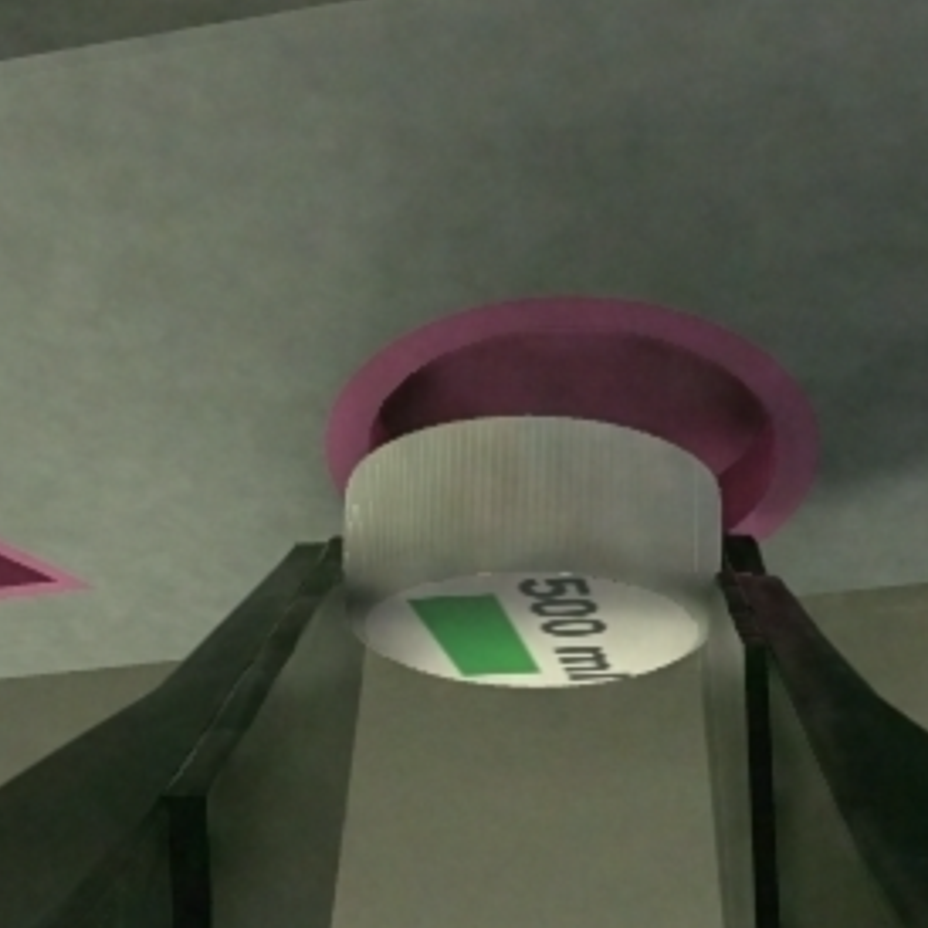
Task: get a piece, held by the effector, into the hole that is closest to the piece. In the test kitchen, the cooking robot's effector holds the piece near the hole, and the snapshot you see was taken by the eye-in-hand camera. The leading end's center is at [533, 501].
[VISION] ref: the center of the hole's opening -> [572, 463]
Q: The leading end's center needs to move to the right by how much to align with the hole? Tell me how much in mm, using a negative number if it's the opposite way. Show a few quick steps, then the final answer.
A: Leading end at [533, 501], hole at [572, 463]
Gap along the axis ≈ 6.1 mm
Pushed straight in, it lands at [535, 446]
Its miss has a component of 38.0 px to the left
Scale that way ≈ 11.03 px/mm
Offset = 38.0 / 11.03 = 3.4 mm
=> 3.4
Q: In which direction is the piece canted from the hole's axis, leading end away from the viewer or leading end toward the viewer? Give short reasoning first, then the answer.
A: Leading end at [533, 501]
10 mm back along its center line: [532, 608]
If it were straight, that would be at [531, 598]
The difference has a component of 11.9 px away from the viewer
At about 6.24 px/mm, that's 11.9 / 6.24 = 1.9 mm
Its tail end leans asin(1.9 / 10) = 11° that way, so its leading end points toward the viewer
=> Toward
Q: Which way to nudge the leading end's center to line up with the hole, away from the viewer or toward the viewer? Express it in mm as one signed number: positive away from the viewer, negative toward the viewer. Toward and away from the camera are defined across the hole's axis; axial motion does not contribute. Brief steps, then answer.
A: Leading end at [533, 501], hole at [572, 463]
Gap along the axis ≈ 6.1 mm
Pushed straight in, it lands at [535, 446]
Its miss has a component of 16.3 px toward the viewer
Scale that way ≈ 6.63 px/mm
Offset = 16.3 / 6.63 = 2.5 mm
=> 2.5
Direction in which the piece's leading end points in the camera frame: [0.00, -0.90, 0.43]
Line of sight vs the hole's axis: 53°
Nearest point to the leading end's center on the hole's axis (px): [572, 518]
